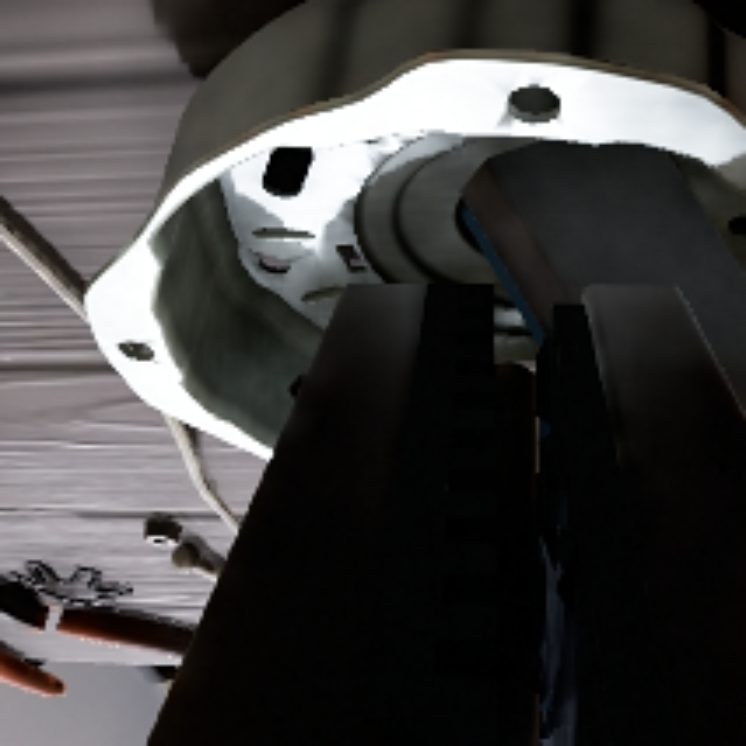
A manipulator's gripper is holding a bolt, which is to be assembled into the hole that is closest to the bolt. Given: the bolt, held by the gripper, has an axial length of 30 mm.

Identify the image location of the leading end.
x=507, y=370

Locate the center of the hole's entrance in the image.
x=534, y=105

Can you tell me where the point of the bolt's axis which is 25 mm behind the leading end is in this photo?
x=505, y=721

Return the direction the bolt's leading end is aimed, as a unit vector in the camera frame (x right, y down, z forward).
[0.01, -0.94, 0.35]

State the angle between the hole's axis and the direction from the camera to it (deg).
48°

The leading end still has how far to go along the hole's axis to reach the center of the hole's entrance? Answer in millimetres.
26.5 mm

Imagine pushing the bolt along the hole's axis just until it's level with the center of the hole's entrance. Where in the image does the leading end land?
x=533, y=88

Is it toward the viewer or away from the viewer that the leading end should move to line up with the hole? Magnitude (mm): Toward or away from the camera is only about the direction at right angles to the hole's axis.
Away, 1.9 mm

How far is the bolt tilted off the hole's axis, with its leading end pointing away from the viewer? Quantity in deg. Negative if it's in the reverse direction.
-5

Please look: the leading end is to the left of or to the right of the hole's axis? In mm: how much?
Left, 0.2 mm

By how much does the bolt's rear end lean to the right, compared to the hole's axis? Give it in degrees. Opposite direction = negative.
5

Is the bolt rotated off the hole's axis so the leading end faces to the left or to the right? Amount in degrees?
Left, 5°

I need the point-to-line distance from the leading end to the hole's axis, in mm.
1.9 mm
